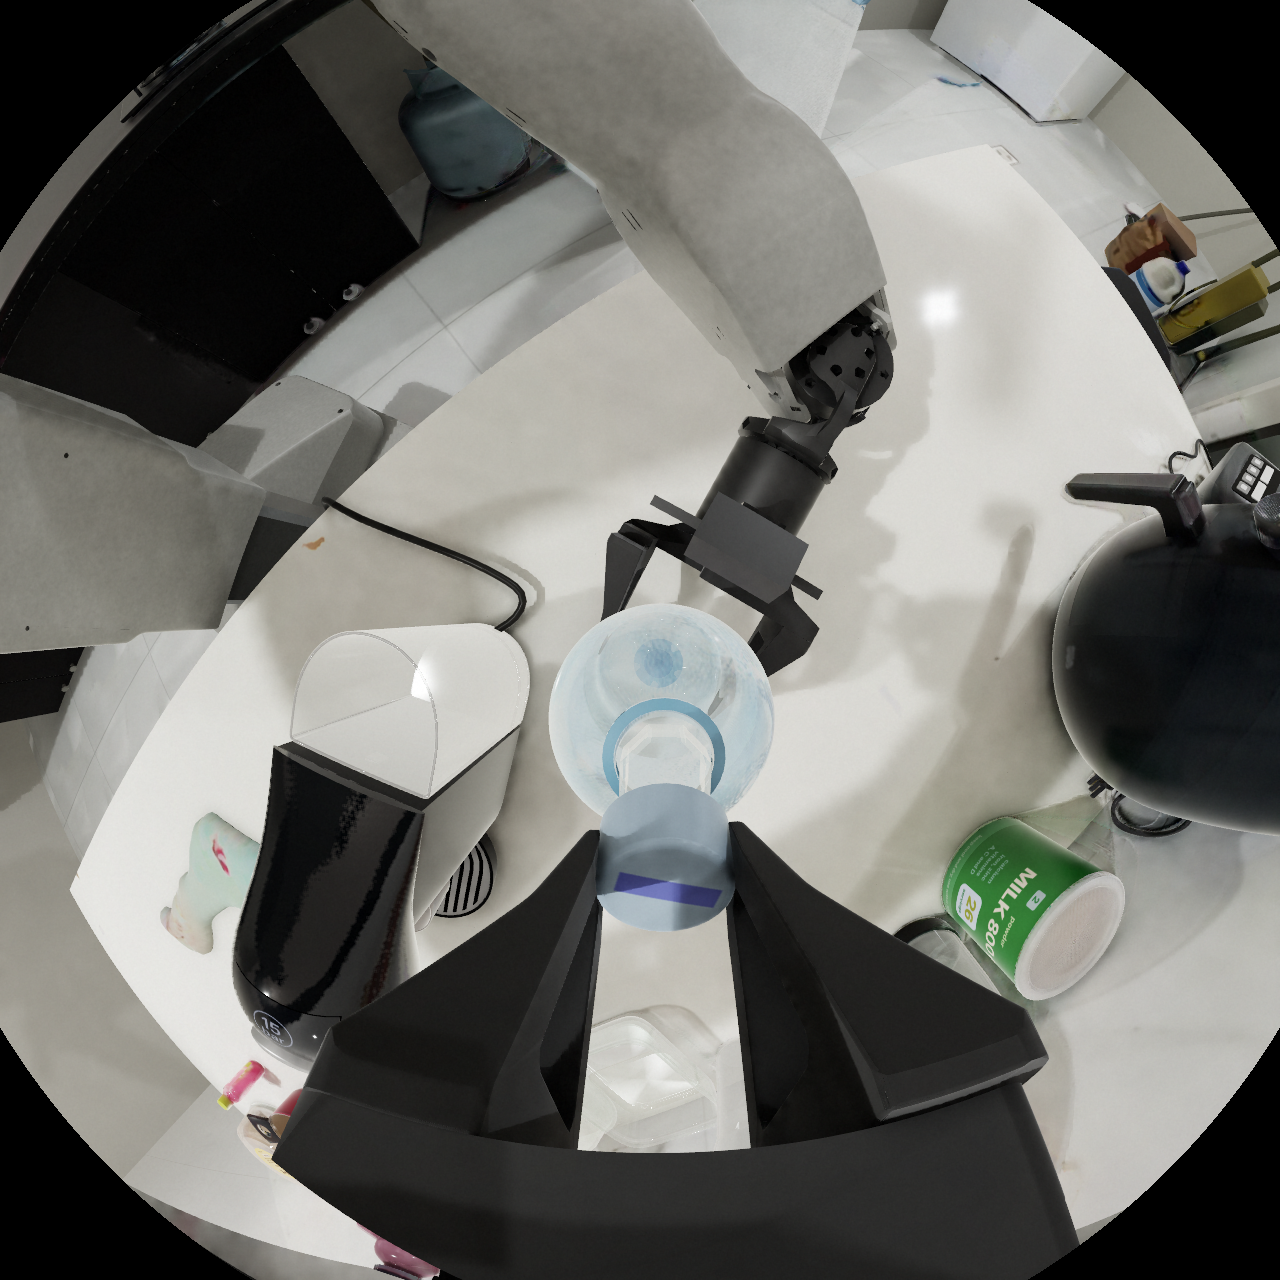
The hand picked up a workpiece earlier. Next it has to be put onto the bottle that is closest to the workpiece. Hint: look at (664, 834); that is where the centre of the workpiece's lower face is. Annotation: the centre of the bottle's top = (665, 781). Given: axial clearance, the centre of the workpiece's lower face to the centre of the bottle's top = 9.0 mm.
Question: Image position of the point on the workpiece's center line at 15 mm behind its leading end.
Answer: (665, 884)

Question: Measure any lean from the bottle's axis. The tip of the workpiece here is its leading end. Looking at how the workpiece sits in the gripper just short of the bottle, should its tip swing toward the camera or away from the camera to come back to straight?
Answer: Its tip should swing 17° away from the camera.

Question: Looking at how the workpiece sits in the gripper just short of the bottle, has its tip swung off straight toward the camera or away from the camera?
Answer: Its tip has swung 17° toward the camera.

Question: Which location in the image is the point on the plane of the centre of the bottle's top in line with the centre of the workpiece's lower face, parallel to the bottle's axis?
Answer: (664, 819)

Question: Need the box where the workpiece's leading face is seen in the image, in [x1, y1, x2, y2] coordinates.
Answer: [599, 783, 729, 878]

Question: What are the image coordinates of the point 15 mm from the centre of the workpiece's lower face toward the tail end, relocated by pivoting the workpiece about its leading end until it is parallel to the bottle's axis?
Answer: (665, 866)

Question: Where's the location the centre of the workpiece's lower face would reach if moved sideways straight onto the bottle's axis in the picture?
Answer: (665, 794)

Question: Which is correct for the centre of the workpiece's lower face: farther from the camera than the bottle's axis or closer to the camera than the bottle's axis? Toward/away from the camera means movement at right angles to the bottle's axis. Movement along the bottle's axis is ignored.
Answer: farther

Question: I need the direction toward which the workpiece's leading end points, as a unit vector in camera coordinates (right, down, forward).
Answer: [0.03, -0.35, 0.94]

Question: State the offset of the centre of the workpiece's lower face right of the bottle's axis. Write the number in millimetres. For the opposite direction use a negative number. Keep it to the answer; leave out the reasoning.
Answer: -0.7

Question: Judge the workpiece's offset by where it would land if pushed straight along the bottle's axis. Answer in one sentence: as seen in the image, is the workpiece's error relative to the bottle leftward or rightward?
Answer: Its error is leftward.
